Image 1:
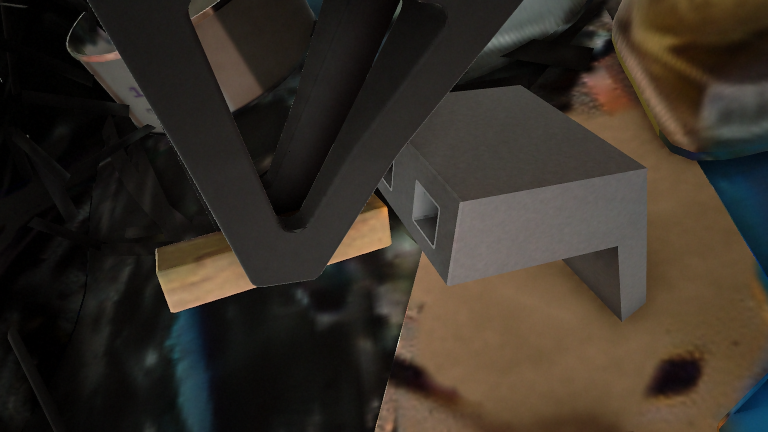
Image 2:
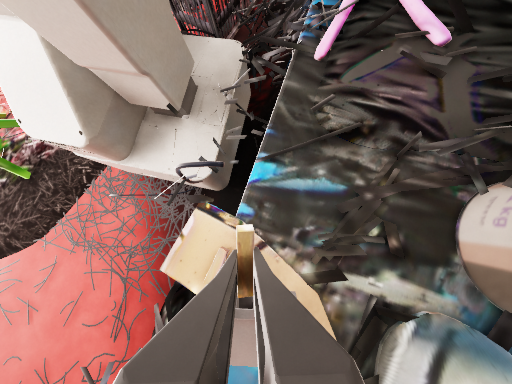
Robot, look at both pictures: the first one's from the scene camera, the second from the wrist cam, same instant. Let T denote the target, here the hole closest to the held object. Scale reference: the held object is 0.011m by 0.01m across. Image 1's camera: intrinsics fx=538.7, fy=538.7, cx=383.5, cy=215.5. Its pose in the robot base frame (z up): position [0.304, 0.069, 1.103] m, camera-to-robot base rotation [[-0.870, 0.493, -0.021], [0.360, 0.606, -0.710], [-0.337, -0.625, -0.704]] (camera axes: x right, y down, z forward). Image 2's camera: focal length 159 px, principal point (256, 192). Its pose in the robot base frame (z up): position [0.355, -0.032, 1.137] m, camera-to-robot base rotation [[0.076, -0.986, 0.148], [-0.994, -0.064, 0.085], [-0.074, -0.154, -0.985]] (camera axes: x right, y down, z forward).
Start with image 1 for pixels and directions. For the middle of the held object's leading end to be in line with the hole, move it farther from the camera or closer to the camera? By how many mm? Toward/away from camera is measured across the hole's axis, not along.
0.9 mm farther
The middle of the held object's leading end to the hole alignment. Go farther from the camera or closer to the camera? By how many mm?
0.9 mm farther
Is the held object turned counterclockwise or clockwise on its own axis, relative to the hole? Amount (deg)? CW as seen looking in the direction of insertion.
9.9° counterclockwise
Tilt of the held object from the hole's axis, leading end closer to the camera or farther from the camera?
Closer
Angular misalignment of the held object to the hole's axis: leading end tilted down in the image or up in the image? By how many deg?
5.8° up
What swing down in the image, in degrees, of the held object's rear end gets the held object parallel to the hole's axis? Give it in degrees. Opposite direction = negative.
-5.8
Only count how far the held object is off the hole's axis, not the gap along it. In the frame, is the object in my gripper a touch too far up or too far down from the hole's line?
up
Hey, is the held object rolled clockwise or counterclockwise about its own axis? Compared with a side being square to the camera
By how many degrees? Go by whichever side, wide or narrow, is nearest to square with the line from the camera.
29.1° clockwise
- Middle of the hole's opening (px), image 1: (425, 214)
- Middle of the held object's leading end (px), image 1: (381, 216)
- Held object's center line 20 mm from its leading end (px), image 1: (296, 241)
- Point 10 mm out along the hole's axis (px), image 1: (386, 221)
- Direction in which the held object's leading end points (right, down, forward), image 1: [0.92, -0.27, 0.28]
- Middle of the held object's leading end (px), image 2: (245, 291)
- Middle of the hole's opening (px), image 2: (245, 301)
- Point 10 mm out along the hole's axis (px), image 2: (245, 290)
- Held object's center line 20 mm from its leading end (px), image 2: (245, 266)
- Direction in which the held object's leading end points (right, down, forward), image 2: [-0.01, 0.98, 0.19]
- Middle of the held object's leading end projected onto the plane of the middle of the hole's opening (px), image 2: (245, 303)
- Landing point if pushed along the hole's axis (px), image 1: (425, 208)
